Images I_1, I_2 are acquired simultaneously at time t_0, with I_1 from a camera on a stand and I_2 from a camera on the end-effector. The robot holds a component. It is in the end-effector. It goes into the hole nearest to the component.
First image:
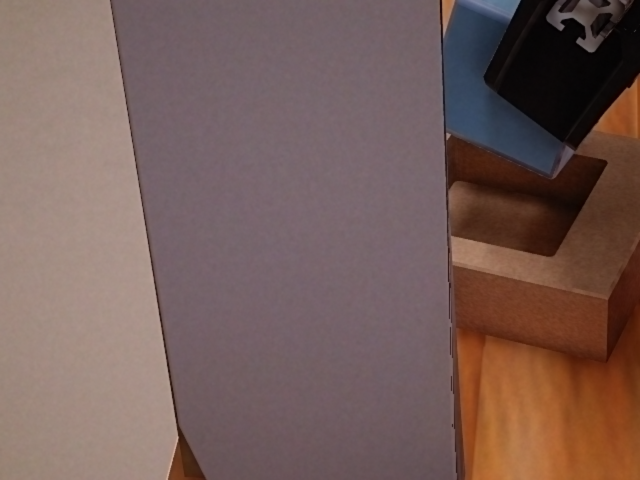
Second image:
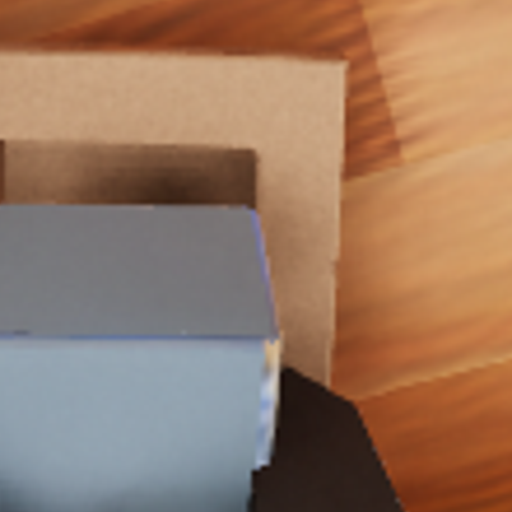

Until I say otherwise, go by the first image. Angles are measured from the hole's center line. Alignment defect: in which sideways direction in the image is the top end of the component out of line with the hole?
Right

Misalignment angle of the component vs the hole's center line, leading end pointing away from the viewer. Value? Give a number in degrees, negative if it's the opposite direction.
-3

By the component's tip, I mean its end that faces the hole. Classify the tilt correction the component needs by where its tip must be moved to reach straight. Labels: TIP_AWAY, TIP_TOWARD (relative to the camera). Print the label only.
TIP_AWAY

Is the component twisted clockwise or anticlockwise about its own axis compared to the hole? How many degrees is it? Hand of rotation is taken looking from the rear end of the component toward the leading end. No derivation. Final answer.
1 degree clockwise

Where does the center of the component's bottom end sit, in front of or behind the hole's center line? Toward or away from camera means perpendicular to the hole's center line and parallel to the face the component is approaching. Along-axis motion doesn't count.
Behind
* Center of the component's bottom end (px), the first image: [509, 122]
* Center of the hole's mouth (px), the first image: [501, 191]
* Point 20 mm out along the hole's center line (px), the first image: [499, 109]
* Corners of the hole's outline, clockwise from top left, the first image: [454, 130], [609, 160], [553, 258], [389, 222]
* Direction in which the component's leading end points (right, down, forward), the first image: [-0.22, 0.79, 0.57]
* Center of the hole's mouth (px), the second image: [115, 279]
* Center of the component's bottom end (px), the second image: [122, 318]
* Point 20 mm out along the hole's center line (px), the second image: [87, 320]
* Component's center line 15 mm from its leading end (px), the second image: [121, 389]
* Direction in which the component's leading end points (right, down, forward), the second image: [-0.05, -0.50, 0.87]
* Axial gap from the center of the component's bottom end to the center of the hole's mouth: 15.0 mm
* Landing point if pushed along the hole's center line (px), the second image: [140, 287]
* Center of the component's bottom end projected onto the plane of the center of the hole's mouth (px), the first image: [510, 183]
